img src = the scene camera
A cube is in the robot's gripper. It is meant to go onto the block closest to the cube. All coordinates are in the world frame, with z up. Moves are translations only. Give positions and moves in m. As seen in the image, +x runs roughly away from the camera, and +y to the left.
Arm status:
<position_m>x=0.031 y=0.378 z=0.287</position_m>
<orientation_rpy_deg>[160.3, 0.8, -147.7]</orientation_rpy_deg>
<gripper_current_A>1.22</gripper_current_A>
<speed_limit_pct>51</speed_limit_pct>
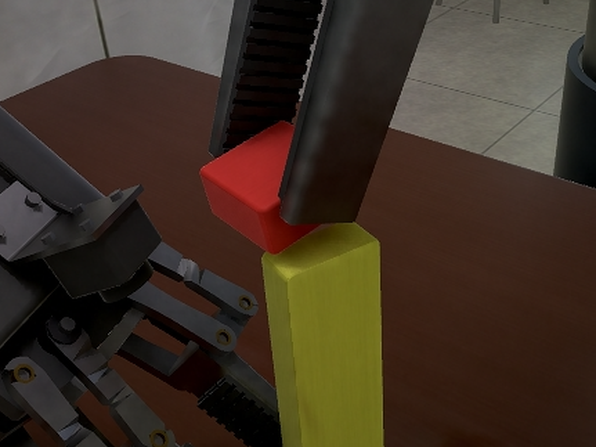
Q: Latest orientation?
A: [160.3, 0.8, -147.7]
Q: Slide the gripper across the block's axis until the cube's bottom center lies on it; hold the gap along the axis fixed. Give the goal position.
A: x=0.017 y=0.368 z=0.287
